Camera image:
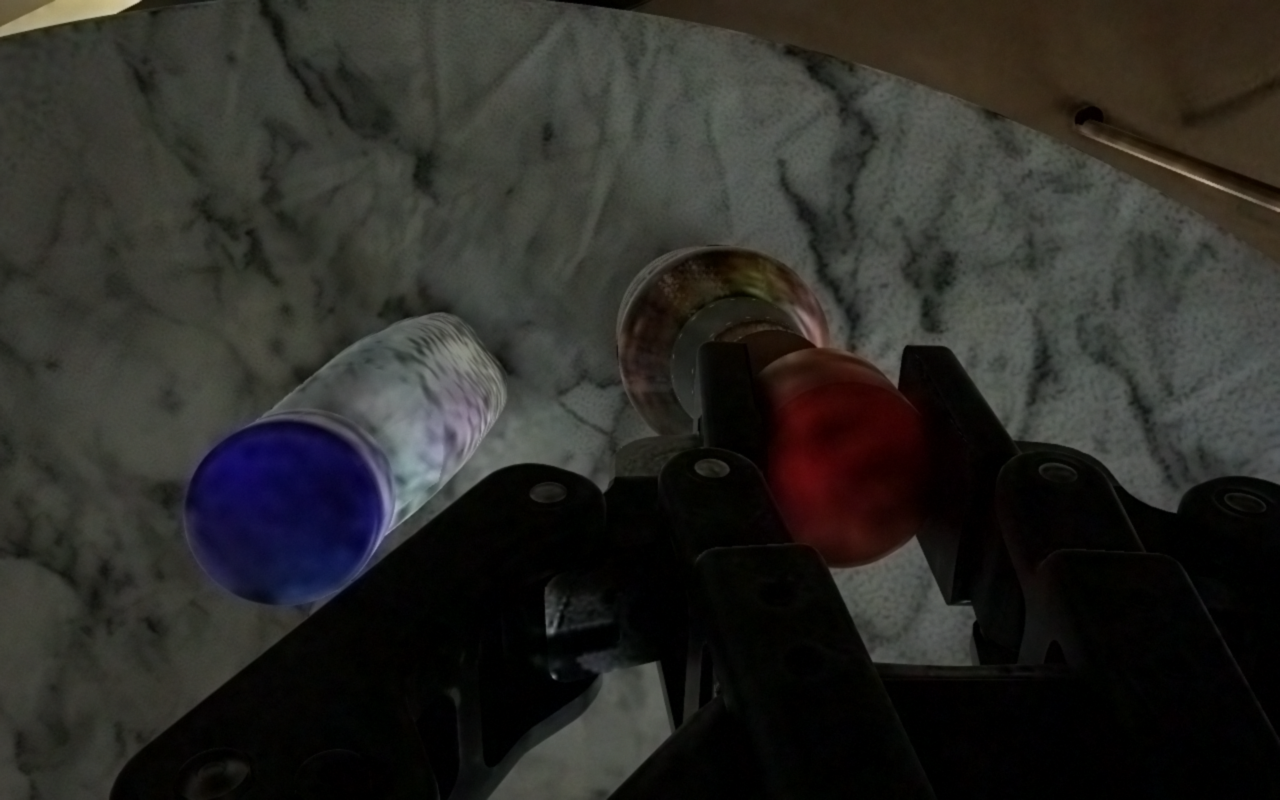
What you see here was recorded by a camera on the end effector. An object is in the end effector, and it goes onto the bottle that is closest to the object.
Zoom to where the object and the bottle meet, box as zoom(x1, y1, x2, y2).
zoom(650, 310, 970, 630)
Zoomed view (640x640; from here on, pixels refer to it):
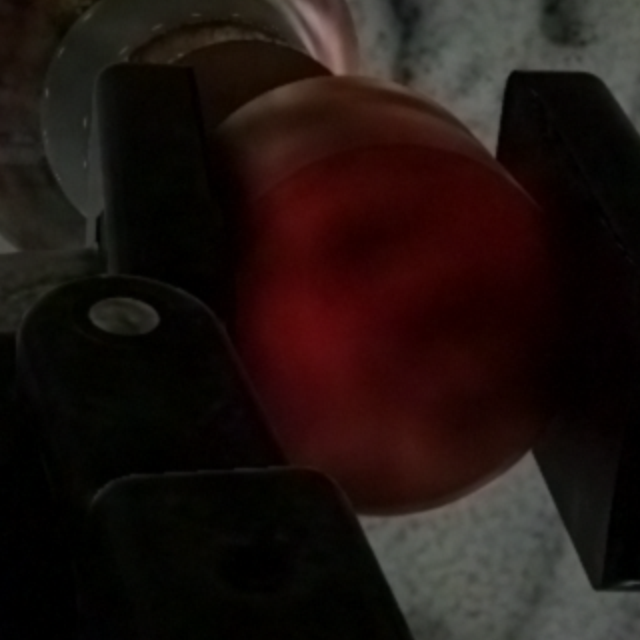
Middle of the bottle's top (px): (244, 171)
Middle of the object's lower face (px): (335, 245)
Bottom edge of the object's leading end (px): (328, 410)
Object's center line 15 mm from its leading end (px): (376, 303)
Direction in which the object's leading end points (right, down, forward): [-0.03, -0.23, 0.97]
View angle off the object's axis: 18 deg
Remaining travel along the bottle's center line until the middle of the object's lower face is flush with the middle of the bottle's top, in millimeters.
Unclear from nearly end-on: probably 11 to 30 mm. A side view would help.
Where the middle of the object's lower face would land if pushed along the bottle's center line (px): (303, 216)
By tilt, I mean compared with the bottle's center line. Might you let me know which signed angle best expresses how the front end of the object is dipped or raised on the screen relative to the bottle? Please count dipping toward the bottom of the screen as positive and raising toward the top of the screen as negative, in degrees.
-6°
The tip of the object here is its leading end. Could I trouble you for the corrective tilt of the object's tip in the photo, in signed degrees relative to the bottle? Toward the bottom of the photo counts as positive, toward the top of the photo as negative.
+6°
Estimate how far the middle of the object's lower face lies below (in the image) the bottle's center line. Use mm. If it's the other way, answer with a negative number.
+3.7
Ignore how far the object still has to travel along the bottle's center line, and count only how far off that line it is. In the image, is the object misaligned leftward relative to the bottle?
No
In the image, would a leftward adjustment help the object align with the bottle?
Yes
